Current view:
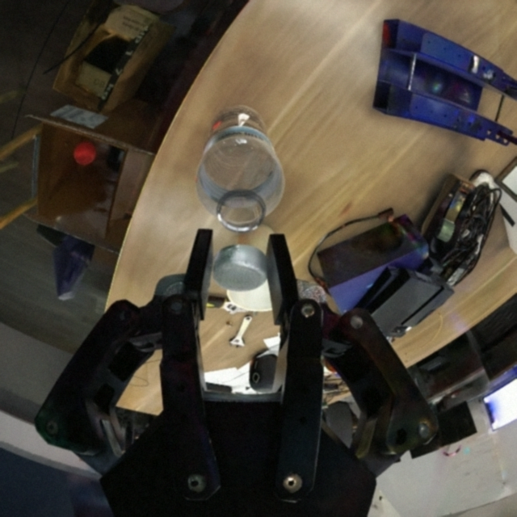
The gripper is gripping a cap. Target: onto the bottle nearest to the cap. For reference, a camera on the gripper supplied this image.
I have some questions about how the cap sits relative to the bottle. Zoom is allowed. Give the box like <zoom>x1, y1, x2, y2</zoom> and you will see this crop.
<zoom>160, 180, 300, 320</zoom>
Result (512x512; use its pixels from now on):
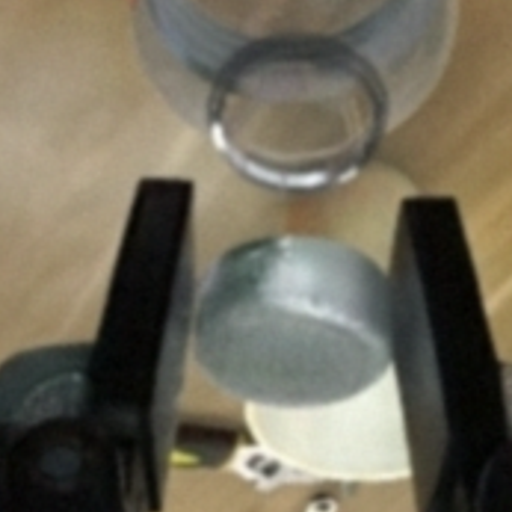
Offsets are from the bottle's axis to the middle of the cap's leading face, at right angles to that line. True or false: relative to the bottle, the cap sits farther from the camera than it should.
True
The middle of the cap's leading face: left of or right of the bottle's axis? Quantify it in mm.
0 mm
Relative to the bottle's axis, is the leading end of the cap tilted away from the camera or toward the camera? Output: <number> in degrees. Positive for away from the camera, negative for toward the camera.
-11
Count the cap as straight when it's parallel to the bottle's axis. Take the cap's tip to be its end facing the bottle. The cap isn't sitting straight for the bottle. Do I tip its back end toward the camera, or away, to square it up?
Toward
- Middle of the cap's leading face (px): [294, 295]
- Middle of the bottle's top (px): [294, 147]
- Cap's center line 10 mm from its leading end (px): [294, 359]
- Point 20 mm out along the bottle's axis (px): [296, 233]
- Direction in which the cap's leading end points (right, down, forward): [-0.04, -0.83, 0.56]
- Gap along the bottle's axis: 28 mm
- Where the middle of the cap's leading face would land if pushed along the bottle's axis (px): [292, 169]
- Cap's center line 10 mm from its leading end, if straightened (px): [295, 350]
